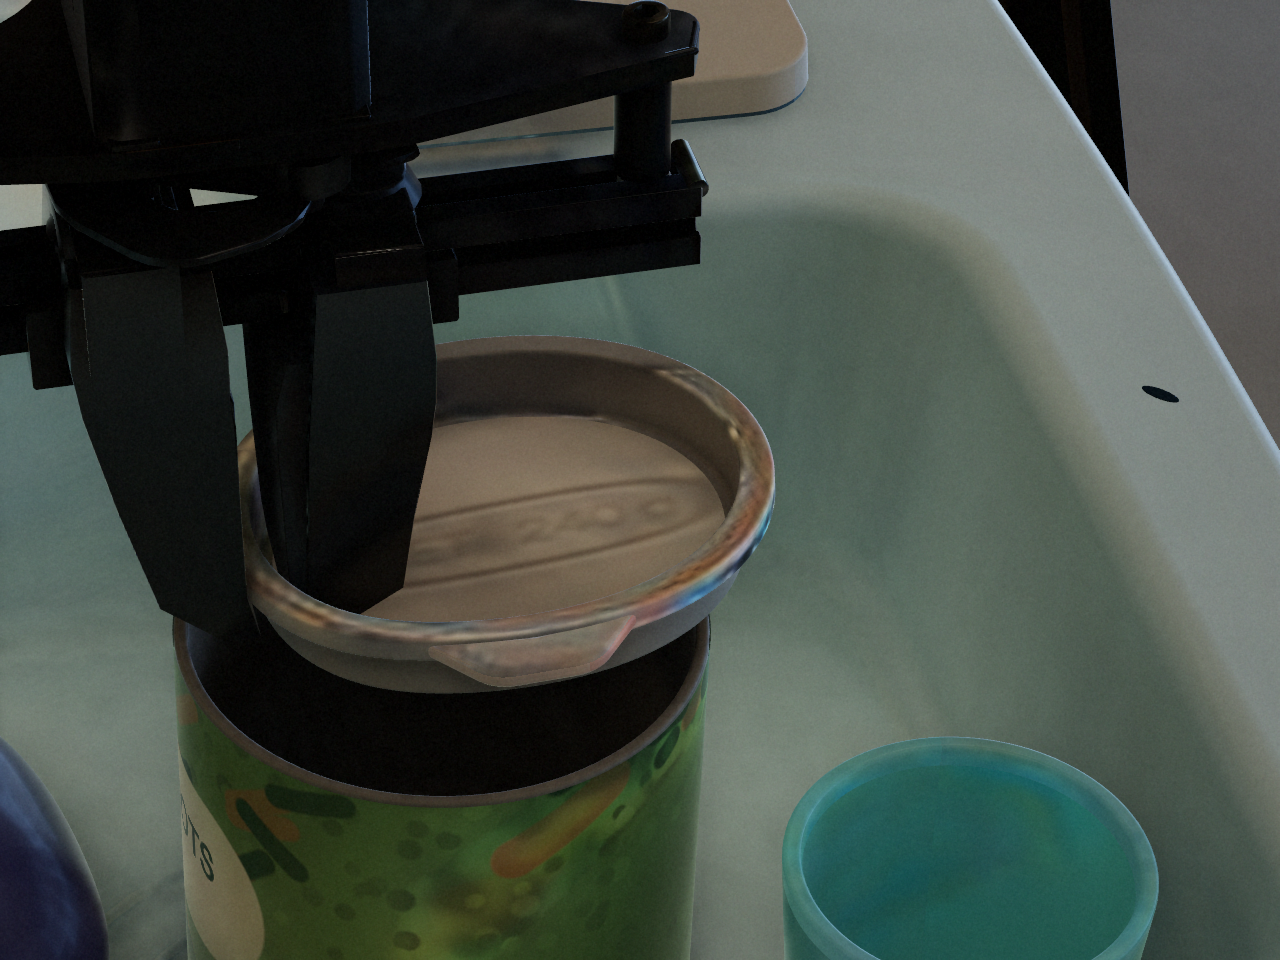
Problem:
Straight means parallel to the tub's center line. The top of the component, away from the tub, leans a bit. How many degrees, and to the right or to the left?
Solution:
6° to the left

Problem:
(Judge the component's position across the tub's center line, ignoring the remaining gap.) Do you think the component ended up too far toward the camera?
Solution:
No

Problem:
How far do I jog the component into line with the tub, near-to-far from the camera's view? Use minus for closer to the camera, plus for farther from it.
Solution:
-3.5 mm

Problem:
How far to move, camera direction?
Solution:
3.5 mm toward the camera.

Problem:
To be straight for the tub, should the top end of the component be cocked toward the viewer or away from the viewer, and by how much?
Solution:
Toward the viewer, 5°

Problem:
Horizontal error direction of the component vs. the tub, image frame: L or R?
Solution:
R
